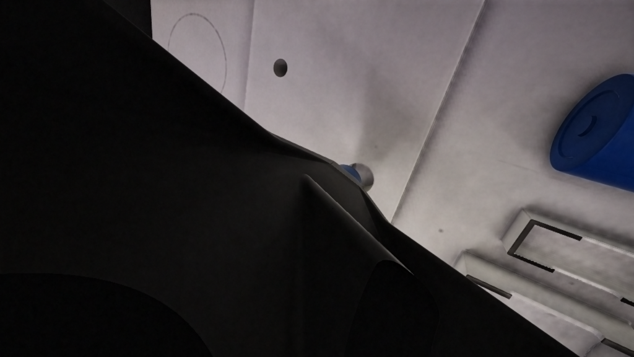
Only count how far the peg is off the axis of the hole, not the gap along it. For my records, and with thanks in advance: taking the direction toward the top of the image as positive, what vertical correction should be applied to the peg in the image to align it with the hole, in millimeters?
-5 mm
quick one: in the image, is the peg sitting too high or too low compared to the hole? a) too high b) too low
a
